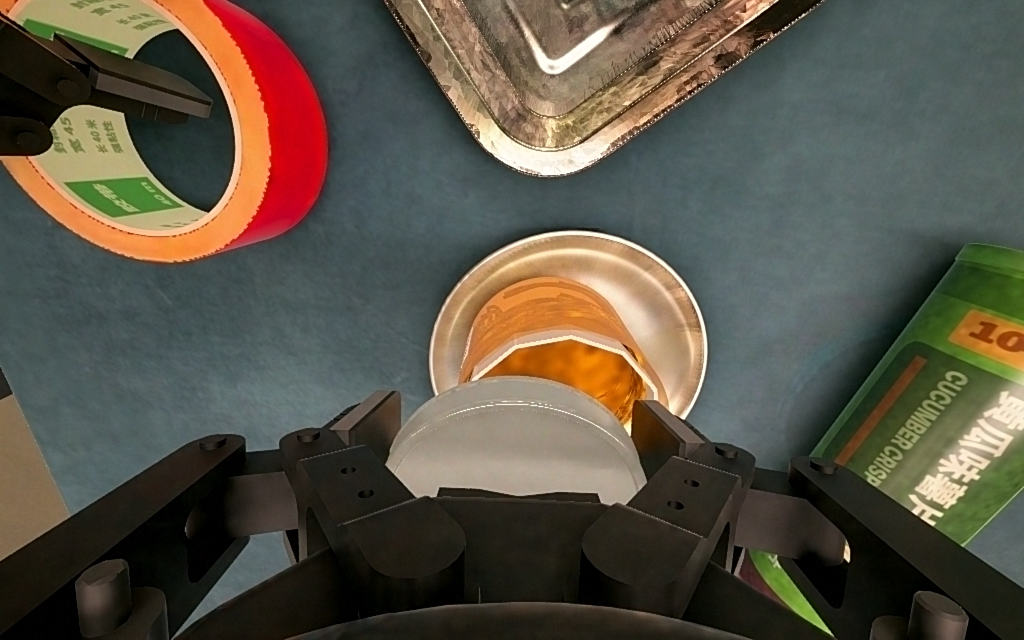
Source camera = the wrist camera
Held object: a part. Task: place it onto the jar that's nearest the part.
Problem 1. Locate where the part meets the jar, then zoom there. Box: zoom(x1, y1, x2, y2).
zoom(260, 110, 790, 640)
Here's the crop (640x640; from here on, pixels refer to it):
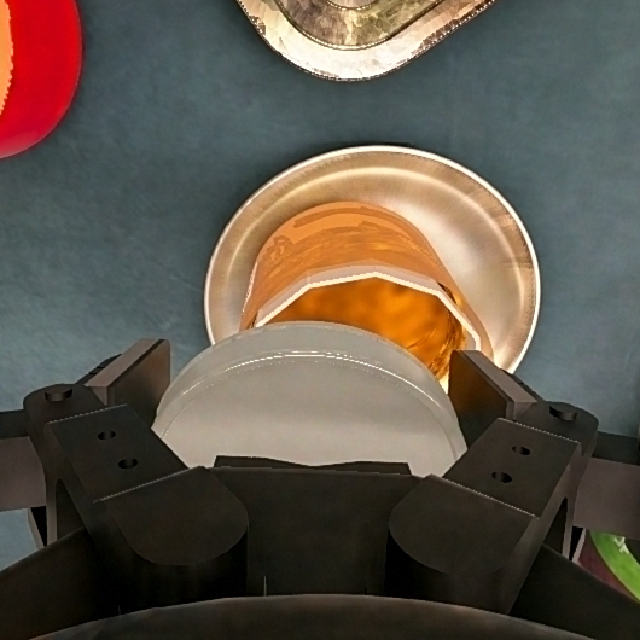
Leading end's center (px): (305, 453)
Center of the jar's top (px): (361, 384)
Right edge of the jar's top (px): (486, 377)
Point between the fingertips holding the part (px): (308, 371)
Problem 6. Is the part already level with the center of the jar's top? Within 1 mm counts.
No
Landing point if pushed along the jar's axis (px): (306, 402)
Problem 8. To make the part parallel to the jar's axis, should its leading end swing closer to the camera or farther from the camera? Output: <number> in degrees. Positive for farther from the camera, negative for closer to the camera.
1
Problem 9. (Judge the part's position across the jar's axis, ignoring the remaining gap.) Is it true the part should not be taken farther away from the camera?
Yes
